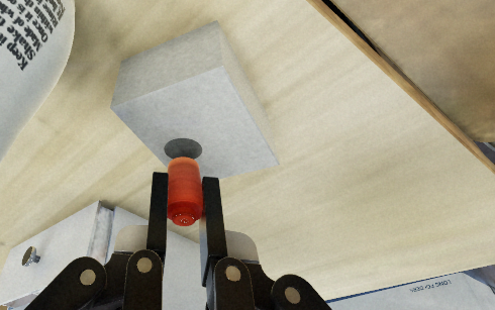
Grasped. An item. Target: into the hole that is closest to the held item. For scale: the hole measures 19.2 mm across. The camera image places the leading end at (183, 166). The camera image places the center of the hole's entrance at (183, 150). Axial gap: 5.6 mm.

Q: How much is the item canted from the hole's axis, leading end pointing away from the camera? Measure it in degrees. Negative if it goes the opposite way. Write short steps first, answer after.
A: Leading end at (183, 166)
20 mm back along its center line: (183, 203)
If it were straight, that would be at (182, 205)
The difference has a component of 1.5 px nearer to the camera
At about 1.08 px/mm, that's 1.5 / 1.08 = 1.4 mm
Its back end leans asin(1.4 / 20) = 4° that way, so its leading end points further from the camera
Answer: 4
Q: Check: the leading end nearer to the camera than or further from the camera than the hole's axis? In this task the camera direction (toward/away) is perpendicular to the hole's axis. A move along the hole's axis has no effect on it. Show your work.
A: Leading end at (183, 166), hole at (183, 150)
Gap along the axis ≈ 5.6 mm
Pushed straight in, it lands at (183, 156)
Its miss has a component of 6.9 px further from the camera
Scale that way ≈ 1.17 px/mm
Offset = 6.9 / 1.17 = 5.9 mm
Answer: Further
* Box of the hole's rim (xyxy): [163, 138, 202, 161]
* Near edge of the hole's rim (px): (183, 138)
